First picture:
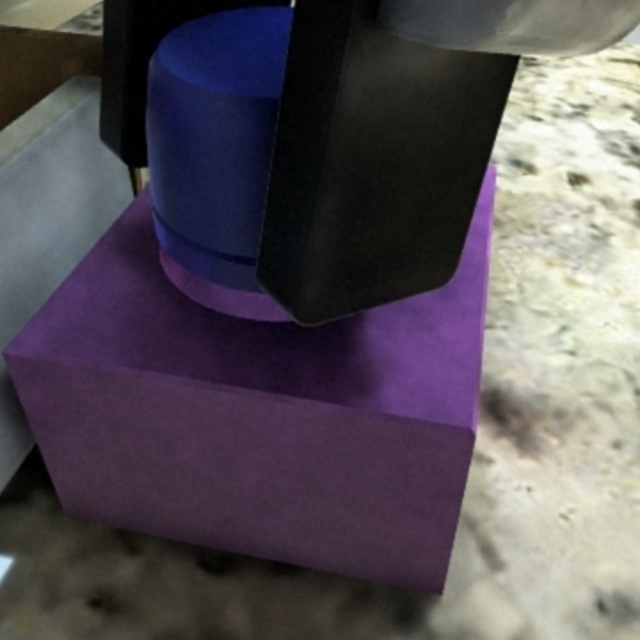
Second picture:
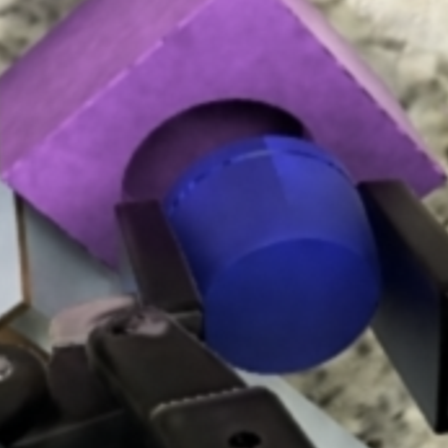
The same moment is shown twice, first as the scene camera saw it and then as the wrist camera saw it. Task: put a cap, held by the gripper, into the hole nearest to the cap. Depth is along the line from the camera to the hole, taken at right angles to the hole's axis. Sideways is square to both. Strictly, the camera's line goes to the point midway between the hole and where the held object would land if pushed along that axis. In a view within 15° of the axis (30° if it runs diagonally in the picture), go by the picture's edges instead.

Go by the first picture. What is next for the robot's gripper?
Shift the cap 0.5 mm to the left and 4.4 mm further from the camera. Then slide it straight in.
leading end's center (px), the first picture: [290, 215]
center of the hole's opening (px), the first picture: [287, 237]
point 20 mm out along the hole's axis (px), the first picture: [281, 98]
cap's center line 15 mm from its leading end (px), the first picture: [286, 103]
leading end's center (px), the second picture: [255, 218]
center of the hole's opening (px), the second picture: [222, 187]
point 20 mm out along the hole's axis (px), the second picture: [249, 264]
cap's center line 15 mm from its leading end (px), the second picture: [278, 279]
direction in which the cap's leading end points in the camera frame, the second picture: [-0.08, -0.53, 0.84]
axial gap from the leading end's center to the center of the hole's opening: 6.5 mm
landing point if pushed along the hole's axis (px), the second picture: [246, 194]
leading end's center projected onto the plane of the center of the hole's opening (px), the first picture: [291, 257]
